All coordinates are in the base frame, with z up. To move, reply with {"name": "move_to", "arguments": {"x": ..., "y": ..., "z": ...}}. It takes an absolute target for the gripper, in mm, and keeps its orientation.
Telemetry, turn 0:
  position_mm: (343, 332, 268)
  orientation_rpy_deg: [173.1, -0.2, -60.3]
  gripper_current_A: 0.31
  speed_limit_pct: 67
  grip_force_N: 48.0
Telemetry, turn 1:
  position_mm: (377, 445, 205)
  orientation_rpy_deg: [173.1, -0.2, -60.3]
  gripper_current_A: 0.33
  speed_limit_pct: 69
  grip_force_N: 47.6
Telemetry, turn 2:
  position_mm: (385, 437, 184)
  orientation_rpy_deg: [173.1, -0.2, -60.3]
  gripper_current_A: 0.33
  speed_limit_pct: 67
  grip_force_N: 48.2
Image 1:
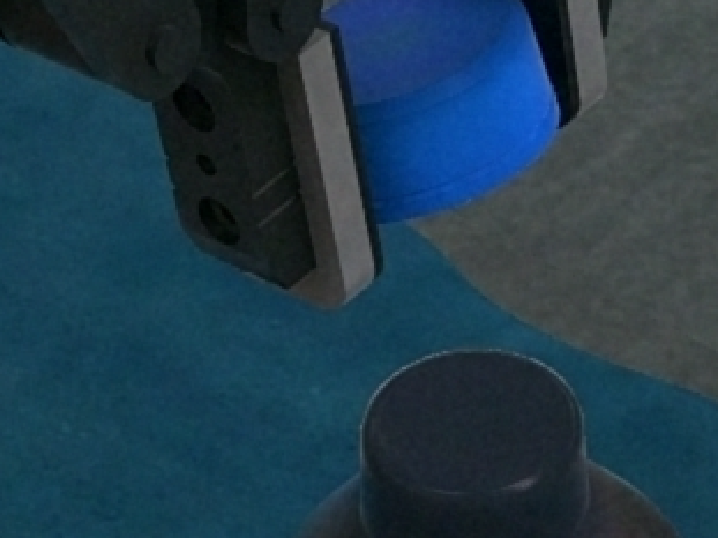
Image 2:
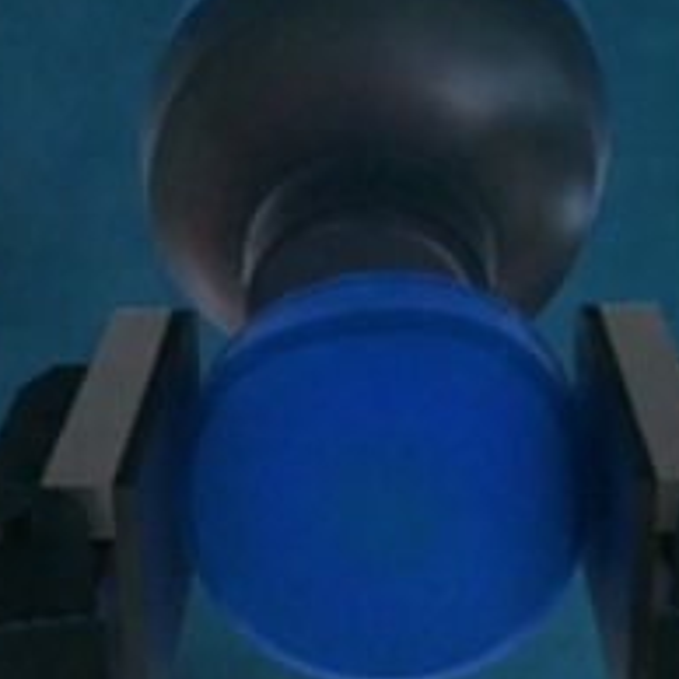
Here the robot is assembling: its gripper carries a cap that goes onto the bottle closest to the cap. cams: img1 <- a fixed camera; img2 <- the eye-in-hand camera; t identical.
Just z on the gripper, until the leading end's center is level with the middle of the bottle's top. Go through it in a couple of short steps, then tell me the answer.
Now at (385, 437, 184)
Move by (0, 0, -38)
x: 385 + 0 = 385
y: 437 + 0 = 437
z: 184 - 38 = 146
Answer: {"name": "move_to", "arguments": {"x": 385, "y": 437, "z": 146}}
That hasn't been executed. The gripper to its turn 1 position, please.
{"name": "move_to", "arguments": {"x": 377, "y": 445, "z": 205}}
